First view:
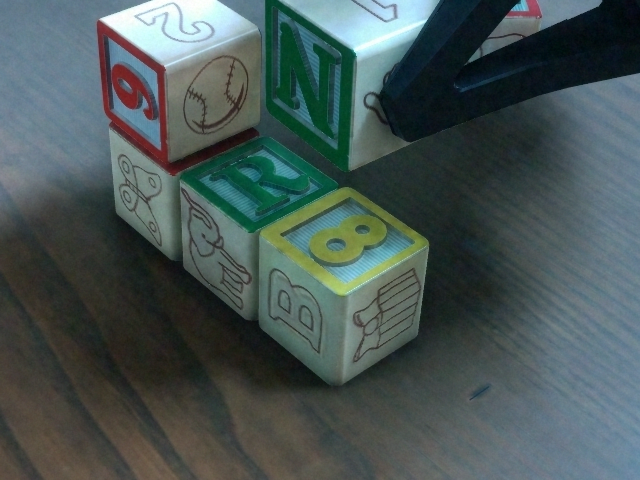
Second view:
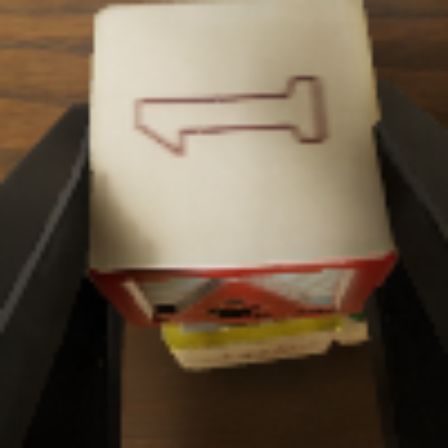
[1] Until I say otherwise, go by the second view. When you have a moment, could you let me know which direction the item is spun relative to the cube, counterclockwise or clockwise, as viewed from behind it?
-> Clockwise

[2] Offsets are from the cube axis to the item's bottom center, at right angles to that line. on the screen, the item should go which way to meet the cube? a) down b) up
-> b

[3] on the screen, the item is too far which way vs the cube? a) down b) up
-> a
